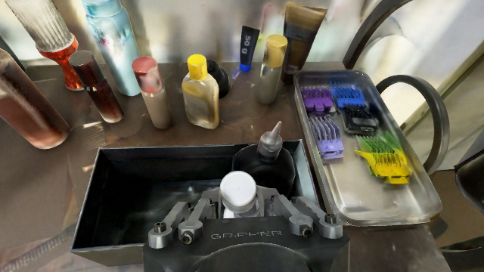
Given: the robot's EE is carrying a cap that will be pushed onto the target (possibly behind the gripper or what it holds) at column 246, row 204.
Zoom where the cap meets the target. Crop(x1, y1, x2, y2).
crop(180, 150, 280, 250)
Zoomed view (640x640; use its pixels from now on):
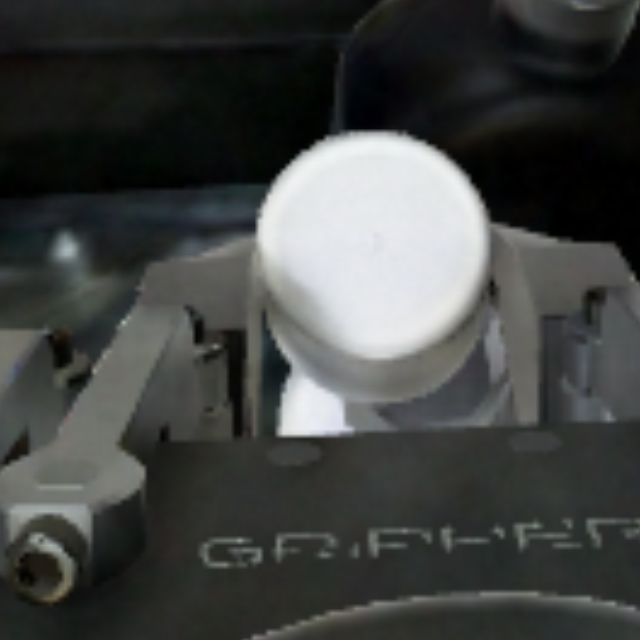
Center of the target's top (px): (428,347)
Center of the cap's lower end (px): (374,290)
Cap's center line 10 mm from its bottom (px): (376,266)
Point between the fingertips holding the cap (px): (372,242)
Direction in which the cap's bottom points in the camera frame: [-0.04, 0.54, 0.84]
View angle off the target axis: 20°
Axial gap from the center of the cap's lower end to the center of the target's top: 17 mm
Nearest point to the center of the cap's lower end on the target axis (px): (437,306)
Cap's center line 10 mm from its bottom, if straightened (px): (377,264)
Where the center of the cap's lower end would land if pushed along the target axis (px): (369,332)
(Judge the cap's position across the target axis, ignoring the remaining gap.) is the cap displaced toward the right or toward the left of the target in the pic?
toward the left
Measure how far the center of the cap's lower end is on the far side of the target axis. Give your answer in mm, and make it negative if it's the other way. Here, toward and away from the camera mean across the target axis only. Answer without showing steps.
1
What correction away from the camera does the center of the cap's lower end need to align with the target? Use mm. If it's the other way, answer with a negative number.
-1
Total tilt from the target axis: 2°
